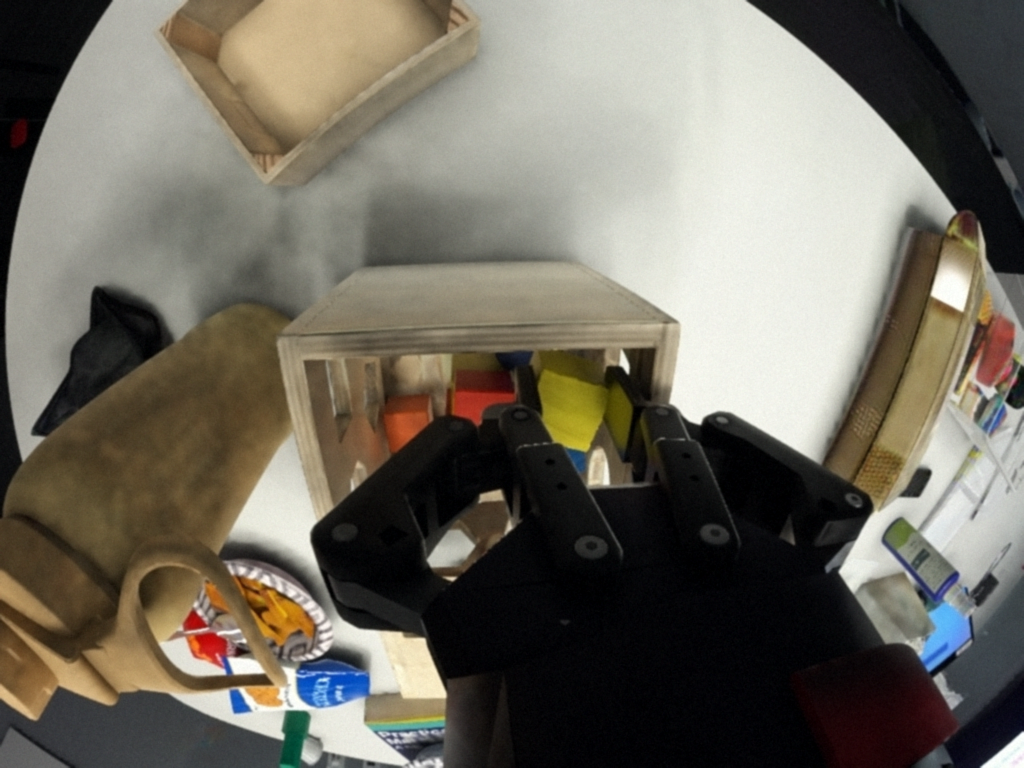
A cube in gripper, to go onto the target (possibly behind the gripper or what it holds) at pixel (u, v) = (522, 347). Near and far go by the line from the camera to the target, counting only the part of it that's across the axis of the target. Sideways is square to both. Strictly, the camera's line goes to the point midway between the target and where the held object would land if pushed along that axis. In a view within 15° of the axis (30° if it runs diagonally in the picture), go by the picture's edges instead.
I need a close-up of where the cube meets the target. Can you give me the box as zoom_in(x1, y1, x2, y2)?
zoom_in(450, 260, 650, 460)
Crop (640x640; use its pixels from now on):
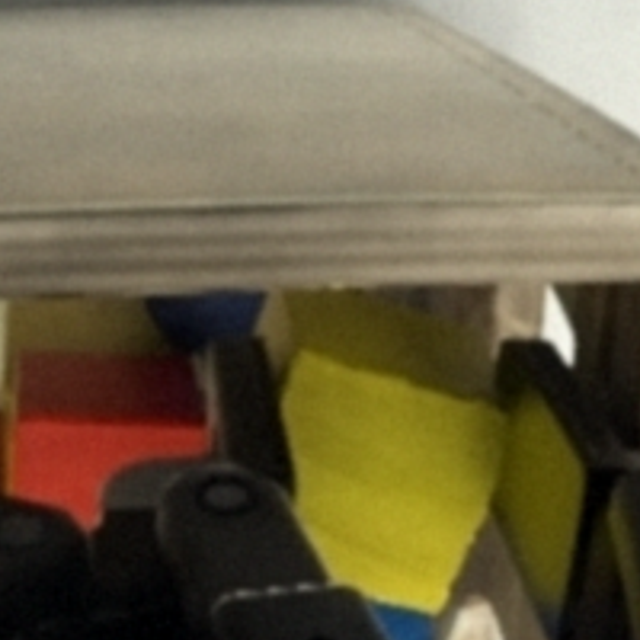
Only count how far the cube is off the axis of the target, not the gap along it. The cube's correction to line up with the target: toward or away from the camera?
Toward
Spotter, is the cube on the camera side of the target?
No
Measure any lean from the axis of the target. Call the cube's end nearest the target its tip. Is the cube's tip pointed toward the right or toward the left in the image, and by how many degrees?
Toward the right, 4.1°
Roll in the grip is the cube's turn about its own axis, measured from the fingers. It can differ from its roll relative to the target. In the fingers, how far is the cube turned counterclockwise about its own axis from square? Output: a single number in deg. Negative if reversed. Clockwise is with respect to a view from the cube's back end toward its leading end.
-16.7
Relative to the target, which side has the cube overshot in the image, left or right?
Right
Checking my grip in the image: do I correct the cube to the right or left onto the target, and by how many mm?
Left, 7.7 mm
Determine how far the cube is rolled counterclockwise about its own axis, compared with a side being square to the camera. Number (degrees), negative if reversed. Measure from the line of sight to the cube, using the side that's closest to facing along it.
-35.9
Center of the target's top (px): [231, 278]
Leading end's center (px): [343, 394]
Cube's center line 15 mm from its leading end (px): [358, 443]
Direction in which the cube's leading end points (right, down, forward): [-0.04, -0.42, 0.91]
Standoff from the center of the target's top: 38.2 mm
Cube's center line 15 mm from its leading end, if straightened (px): [366, 441]
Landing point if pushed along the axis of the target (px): [294, 299]
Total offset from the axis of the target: 11.0 mm
